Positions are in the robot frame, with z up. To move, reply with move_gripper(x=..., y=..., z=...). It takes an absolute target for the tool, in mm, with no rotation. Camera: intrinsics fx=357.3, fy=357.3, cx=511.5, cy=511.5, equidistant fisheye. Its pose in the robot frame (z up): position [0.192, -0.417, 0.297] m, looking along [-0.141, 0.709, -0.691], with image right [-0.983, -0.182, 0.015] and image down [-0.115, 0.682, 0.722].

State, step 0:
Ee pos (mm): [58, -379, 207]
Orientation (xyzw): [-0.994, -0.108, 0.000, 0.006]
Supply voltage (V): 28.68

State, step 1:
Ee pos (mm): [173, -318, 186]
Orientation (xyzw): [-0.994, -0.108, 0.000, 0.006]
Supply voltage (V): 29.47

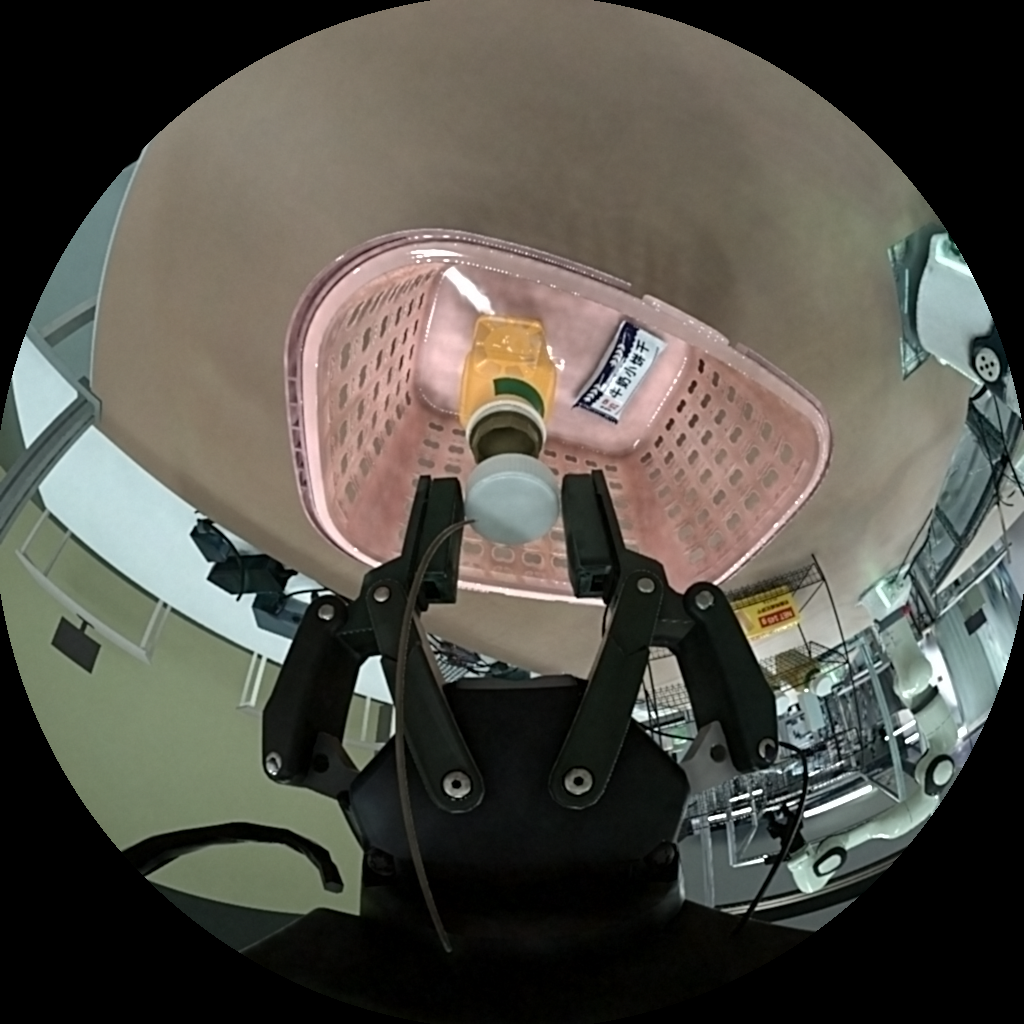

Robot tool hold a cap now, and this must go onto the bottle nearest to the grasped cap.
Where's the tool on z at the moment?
186
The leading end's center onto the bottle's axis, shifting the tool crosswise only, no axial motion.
move_gripper(x=175, y=-315, z=186)
